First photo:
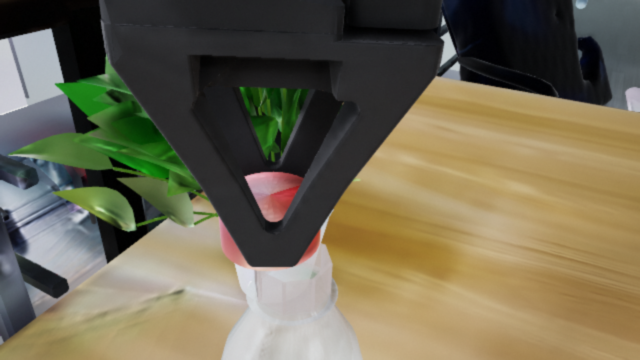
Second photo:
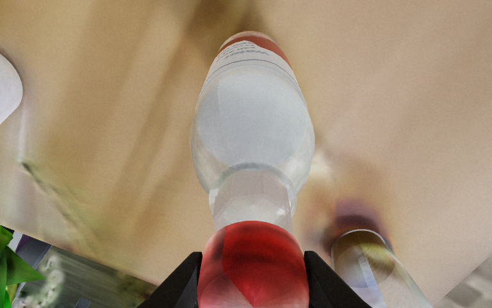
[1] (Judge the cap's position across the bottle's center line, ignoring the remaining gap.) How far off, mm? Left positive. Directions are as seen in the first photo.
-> 7 mm

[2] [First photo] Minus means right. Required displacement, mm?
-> -7 mm

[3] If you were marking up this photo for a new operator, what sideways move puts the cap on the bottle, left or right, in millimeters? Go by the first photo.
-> Right, 7 mm
